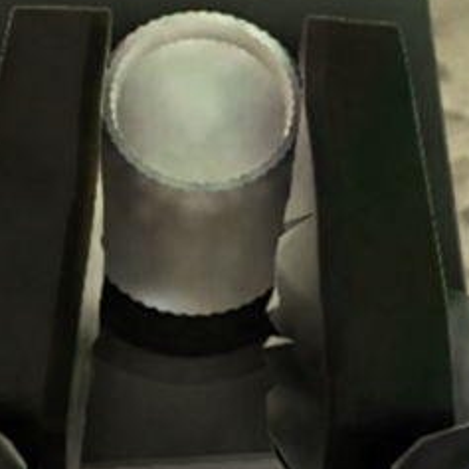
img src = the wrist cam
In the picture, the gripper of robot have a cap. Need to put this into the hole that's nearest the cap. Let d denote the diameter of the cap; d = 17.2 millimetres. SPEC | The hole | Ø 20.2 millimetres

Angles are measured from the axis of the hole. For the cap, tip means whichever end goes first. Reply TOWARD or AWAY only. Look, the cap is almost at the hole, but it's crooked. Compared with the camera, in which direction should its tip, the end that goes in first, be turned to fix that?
AWAY
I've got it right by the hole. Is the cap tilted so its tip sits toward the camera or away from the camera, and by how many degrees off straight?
Tip toward the camera, 4.2°
